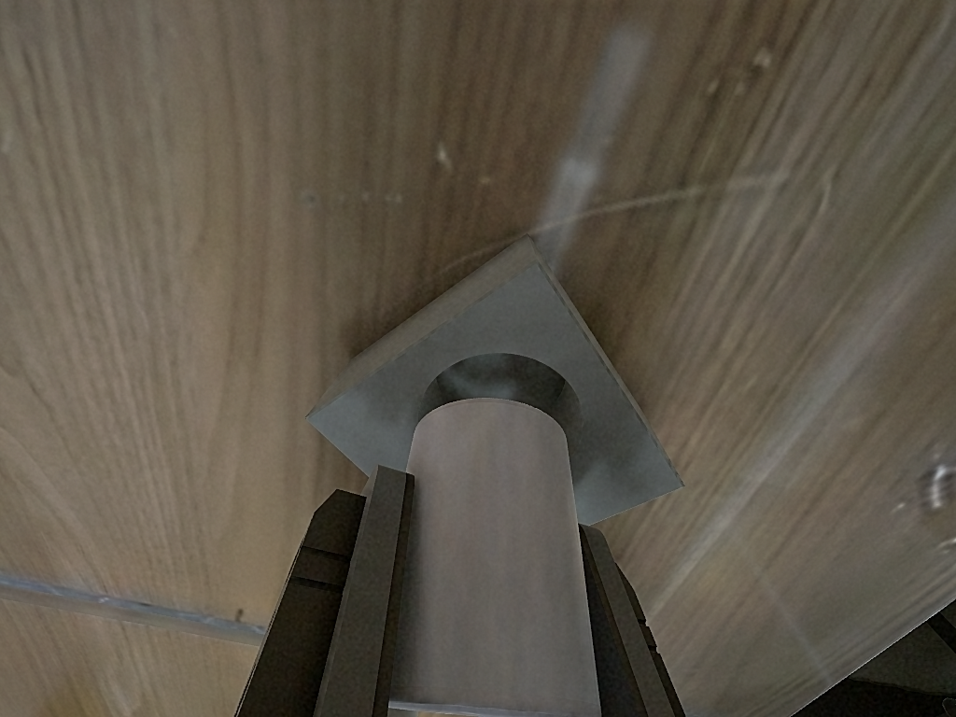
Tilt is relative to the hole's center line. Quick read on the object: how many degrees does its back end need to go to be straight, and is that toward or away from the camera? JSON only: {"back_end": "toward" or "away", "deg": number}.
{"back_end": "toward", "deg": 18}
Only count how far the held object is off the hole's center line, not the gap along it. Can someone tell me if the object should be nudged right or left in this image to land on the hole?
It should be nudged right.
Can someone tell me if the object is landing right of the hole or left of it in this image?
It's landing left of it.
